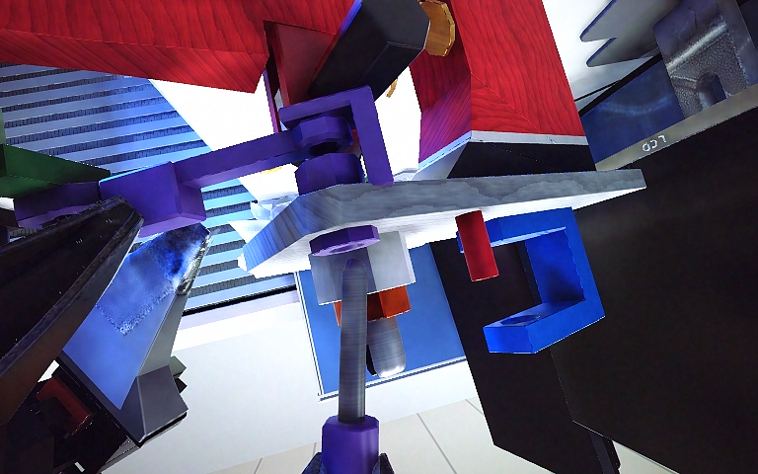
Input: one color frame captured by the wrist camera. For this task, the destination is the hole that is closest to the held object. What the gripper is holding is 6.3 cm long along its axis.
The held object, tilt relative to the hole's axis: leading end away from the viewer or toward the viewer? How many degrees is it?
away, 3.5°

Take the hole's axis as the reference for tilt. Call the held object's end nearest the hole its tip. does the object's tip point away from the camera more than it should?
yes

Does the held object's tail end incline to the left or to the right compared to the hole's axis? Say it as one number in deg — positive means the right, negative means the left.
-14.2

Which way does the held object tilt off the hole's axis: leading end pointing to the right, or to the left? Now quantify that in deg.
right, 14.2°

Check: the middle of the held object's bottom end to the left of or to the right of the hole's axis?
right

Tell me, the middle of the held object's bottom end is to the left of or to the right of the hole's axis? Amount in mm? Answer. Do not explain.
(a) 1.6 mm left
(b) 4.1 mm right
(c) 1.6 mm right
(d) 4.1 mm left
c

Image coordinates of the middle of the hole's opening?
[346, 248]

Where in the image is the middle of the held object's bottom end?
[355, 259]

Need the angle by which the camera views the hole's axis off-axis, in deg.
83.5°

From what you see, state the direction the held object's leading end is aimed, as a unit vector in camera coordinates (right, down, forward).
[0.01, -0.98, 0.20]

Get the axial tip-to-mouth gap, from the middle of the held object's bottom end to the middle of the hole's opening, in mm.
3.6 mm
